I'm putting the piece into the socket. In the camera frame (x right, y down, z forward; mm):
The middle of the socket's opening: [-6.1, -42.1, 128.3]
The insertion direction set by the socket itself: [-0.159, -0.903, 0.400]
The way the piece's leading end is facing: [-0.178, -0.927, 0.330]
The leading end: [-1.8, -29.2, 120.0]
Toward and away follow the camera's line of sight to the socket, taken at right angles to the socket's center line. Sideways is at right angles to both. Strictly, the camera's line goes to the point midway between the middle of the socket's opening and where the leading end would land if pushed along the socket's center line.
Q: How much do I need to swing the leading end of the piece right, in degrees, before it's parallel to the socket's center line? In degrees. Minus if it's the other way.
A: 1

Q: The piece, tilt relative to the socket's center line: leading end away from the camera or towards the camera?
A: towards

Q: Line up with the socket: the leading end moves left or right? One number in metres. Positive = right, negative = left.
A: -0.002

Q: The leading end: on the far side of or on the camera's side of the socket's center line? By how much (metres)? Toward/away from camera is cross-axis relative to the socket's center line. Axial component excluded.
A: 0.002 m to the camera's side
